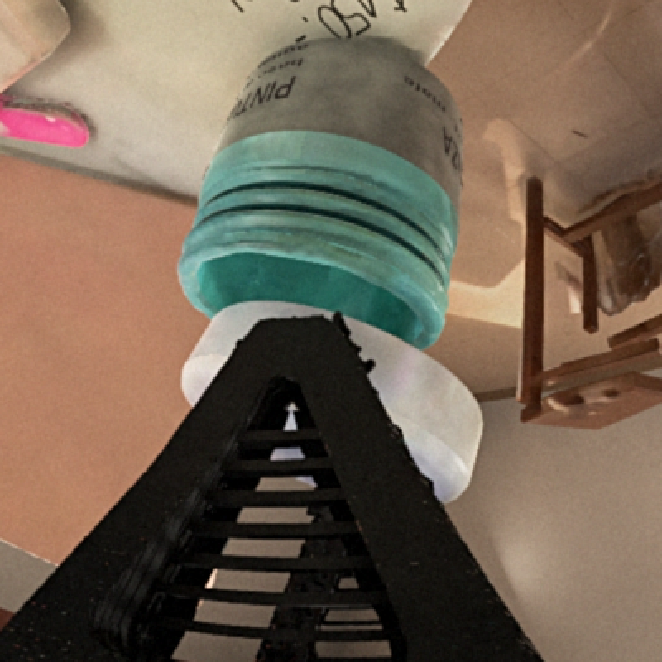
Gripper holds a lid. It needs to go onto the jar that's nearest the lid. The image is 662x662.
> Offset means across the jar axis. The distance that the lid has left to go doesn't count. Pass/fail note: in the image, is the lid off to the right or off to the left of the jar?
Off to the right

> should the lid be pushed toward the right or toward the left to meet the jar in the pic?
toward the left

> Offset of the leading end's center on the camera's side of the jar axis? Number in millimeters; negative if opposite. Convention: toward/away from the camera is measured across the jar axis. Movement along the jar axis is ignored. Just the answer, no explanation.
-2

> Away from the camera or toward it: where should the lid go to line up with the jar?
Toward it

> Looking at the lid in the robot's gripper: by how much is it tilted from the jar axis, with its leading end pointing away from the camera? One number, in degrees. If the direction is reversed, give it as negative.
+10

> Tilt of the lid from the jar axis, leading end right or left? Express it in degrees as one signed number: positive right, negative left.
+12
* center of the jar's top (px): [305, 318]
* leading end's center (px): [339, 393]
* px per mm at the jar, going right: 4.1
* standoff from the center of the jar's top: 16 mm
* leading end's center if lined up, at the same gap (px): [292, 381]
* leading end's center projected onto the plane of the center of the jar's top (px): [350, 330]
